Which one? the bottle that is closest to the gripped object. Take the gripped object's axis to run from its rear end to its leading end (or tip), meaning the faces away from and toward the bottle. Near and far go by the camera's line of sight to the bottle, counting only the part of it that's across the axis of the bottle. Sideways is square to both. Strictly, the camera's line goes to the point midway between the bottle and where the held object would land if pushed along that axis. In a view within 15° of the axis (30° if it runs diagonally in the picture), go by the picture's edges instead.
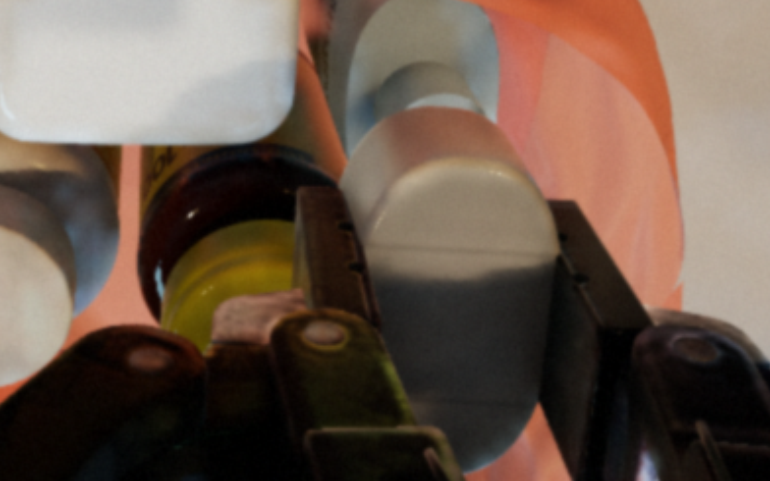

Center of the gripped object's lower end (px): x=424, y=254
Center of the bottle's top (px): x=440, y=141
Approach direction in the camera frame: [-0.04, -0.37, 0.93]
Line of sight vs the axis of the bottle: 30 deg
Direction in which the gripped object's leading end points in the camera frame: [0.02, -0.26, 0.96]
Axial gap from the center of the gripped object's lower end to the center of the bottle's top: 34.3 mm
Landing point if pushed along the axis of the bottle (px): x=382, y=145
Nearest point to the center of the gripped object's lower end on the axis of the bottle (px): x=493, y=250
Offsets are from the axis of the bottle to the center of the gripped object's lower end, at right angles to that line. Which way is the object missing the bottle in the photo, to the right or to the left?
It's missing it to the left.
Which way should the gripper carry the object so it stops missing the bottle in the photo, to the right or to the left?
It should carry it to the right.
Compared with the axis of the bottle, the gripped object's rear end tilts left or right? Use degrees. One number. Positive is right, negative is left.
0
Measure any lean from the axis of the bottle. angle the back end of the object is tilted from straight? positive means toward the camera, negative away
+7°
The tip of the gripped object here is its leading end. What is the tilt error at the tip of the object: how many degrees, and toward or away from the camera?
7° away from the camera
